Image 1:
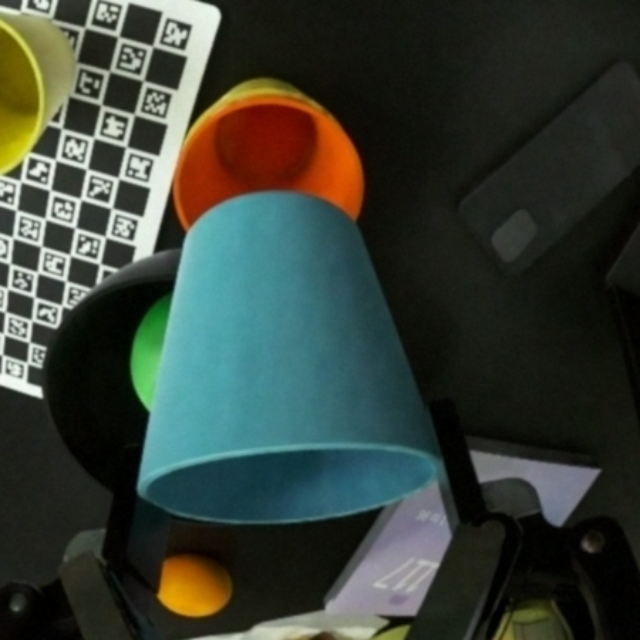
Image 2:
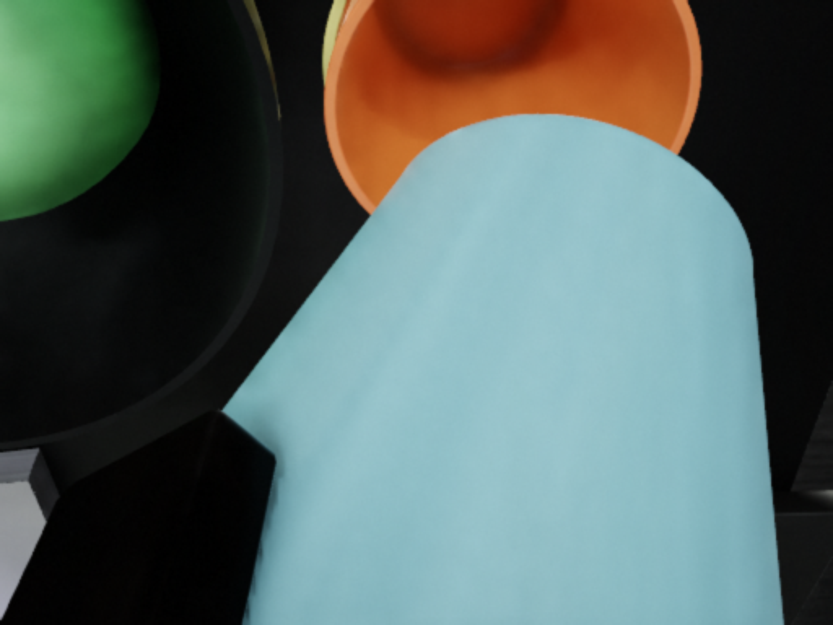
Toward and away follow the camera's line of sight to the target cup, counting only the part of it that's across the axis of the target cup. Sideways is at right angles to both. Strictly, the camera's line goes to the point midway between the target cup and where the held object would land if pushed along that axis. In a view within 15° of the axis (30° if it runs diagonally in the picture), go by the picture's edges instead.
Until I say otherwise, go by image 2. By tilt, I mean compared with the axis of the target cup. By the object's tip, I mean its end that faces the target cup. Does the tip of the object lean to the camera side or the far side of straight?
It leans to the camera side, by 2°.
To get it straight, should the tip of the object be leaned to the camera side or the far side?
Lean it 2° to the far side.
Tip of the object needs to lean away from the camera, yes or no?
Yes
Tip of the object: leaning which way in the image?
Right
